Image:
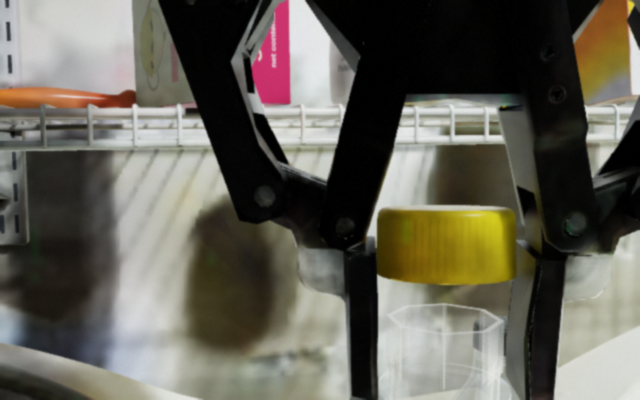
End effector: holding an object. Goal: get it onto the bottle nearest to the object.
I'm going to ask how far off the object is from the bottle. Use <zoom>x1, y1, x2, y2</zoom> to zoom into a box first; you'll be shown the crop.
<zoom>380, 160, 580, 360</zoom>
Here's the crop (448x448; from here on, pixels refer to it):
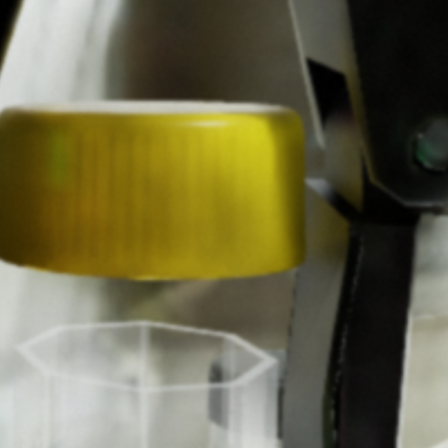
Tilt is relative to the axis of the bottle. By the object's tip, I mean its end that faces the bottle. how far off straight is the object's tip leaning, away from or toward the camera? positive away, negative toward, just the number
-3°
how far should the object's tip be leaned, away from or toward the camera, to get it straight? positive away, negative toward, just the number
+3°
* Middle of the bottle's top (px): (144, 352)
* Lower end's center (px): (145, 255)
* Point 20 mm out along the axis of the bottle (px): (146, 178)
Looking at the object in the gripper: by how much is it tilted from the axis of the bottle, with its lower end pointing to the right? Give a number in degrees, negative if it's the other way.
1
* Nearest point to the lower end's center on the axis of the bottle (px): (145, 256)
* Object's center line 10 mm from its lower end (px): (145, 167)
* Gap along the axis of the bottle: 11.1 mm
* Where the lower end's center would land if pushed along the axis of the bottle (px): (143, 351)
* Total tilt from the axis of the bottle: 3°
